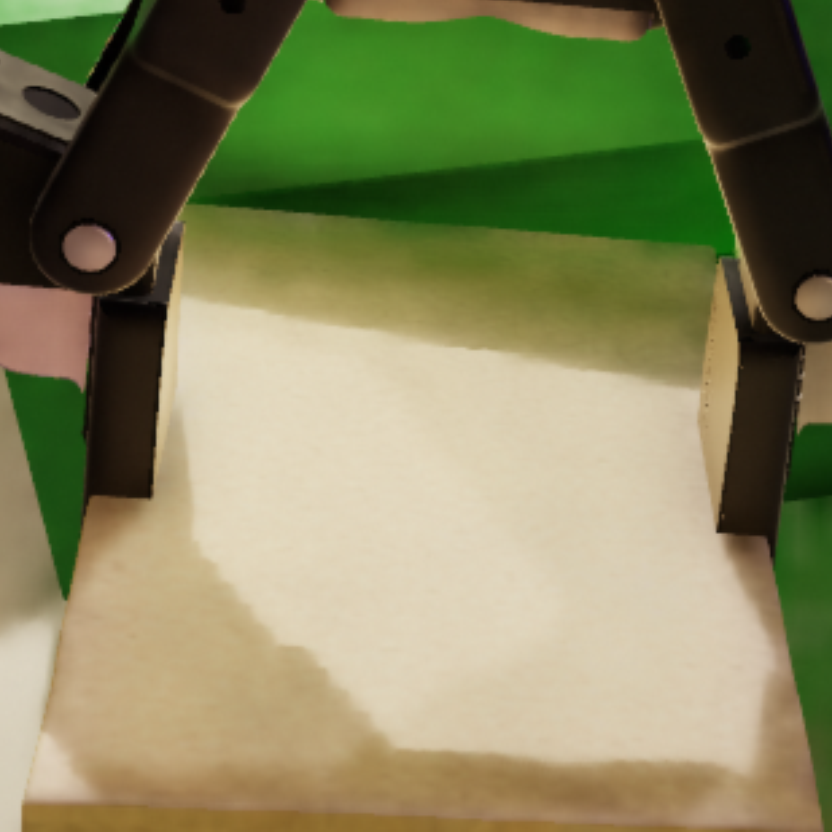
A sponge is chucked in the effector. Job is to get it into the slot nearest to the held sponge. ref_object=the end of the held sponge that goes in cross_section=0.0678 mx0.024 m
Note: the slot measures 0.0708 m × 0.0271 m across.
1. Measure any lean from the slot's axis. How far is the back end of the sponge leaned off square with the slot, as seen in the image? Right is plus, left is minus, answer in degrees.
-2°

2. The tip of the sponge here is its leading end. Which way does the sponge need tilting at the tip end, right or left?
Left

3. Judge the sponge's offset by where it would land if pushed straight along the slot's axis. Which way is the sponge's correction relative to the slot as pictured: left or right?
Right

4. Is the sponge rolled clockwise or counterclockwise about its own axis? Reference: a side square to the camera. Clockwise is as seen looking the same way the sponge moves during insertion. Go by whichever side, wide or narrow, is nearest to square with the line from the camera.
clockwise

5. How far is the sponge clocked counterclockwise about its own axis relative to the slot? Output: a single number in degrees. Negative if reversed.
-12

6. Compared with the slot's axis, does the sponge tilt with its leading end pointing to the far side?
yes

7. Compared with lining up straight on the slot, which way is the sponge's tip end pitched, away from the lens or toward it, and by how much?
Away from the lens, 8°

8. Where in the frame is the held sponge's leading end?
(434, 305)

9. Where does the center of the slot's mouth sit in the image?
(467, 254)

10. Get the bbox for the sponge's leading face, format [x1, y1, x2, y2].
[151, 198, 715, 405]

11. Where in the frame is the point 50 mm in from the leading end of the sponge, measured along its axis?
(428, 531)

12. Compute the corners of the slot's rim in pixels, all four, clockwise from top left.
(168, 201), (735, 134), (747, 303), (203, 370)

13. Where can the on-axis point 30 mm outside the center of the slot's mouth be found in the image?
(477, 404)

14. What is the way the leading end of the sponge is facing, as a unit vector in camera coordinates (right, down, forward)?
[-0.12, -0.41, 0.91]

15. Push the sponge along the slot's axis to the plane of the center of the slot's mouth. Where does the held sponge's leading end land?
(431, 255)

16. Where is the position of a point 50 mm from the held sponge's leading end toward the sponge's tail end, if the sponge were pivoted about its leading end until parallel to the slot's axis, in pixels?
(449, 584)
